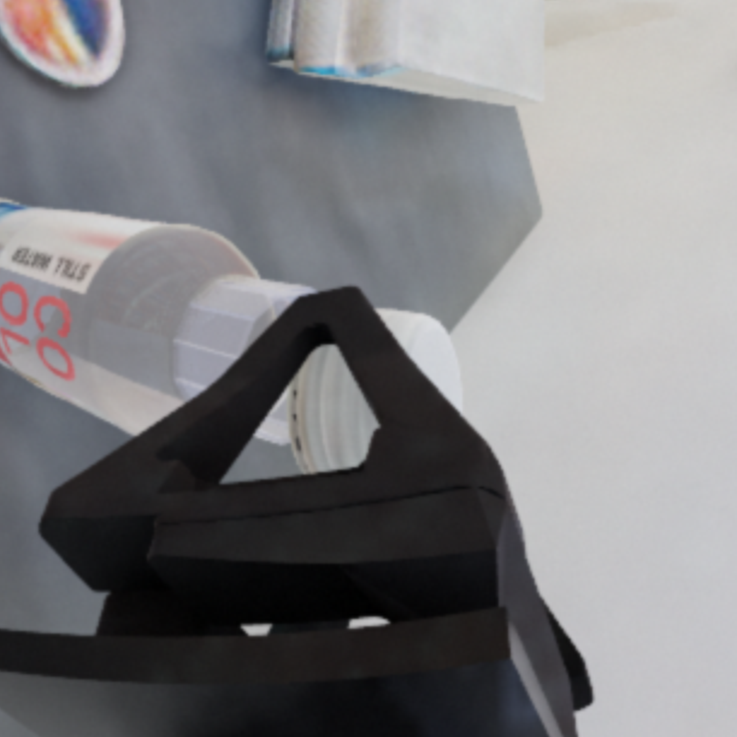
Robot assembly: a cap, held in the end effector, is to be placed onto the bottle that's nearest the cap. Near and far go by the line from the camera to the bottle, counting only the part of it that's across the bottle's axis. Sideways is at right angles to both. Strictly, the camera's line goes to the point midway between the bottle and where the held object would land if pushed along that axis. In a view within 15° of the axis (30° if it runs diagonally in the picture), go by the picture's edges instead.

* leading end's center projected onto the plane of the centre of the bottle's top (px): (311, 399)
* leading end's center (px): (330, 404)
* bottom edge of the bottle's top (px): (275, 444)
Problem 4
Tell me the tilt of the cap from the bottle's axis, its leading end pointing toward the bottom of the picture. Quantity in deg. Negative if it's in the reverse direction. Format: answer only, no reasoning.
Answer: 11
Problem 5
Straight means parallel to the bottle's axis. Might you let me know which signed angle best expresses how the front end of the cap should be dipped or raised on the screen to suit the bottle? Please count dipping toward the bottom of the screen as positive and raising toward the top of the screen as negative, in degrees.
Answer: -11°
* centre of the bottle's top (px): (295, 366)
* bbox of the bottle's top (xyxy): [234, 287, 348, 443]
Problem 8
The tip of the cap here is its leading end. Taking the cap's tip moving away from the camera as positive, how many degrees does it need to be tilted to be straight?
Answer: 13°
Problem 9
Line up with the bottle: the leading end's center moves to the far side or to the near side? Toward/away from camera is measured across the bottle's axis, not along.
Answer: near side
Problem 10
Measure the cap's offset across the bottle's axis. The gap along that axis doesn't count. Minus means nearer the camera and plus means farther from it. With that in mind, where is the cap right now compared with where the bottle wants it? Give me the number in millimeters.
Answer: +7.7 mm
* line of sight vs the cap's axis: 63°
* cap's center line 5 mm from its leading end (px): (350, 404)
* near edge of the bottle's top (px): (236, 349)
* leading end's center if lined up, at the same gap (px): (314, 371)
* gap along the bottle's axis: 5.7 mm
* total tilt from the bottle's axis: 17°
